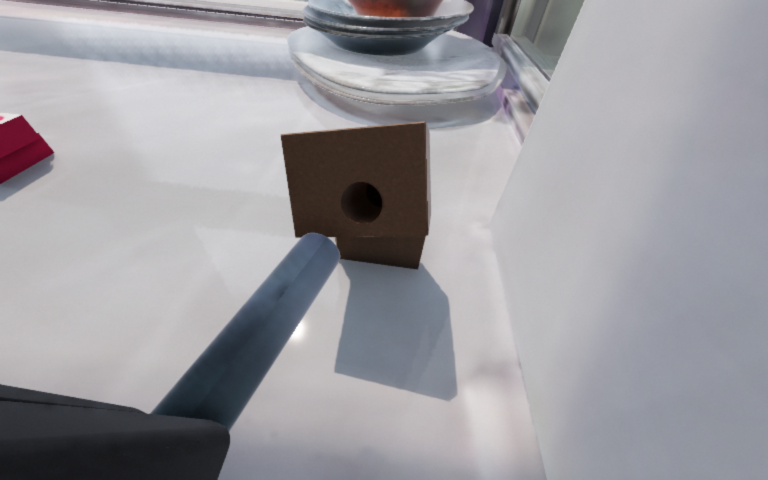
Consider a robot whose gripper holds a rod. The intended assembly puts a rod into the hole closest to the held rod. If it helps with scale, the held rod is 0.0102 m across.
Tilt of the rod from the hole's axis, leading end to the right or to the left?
Right
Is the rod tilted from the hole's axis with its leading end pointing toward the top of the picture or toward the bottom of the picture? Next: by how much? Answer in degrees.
24 degrees up
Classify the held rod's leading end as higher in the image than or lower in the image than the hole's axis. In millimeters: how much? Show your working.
Leading end at [322, 248], hole at [361, 203]
Gap along the axis ≈ 18.6 mm
Pushed straight in, it lands at [345, 229]
Its miss has a component of 26.5 px toward the bottom of the picture
Scale that way ≈ 3.42 px/mm
Offset = 26.5 / 3.42 = 7.7 mm
Answer: 7.7 mm lower
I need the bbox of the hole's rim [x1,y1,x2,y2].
[340, 181, 382, 224]
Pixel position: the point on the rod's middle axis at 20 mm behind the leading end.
[269, 317]
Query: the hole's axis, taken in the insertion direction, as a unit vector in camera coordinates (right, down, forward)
[0.18, -0.27, 0.95]
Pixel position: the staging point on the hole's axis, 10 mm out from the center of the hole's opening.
[351, 209]
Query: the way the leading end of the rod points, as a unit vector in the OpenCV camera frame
[0.33, -0.62, 0.71]
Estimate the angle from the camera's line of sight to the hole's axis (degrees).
17
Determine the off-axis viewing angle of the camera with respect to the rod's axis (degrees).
52
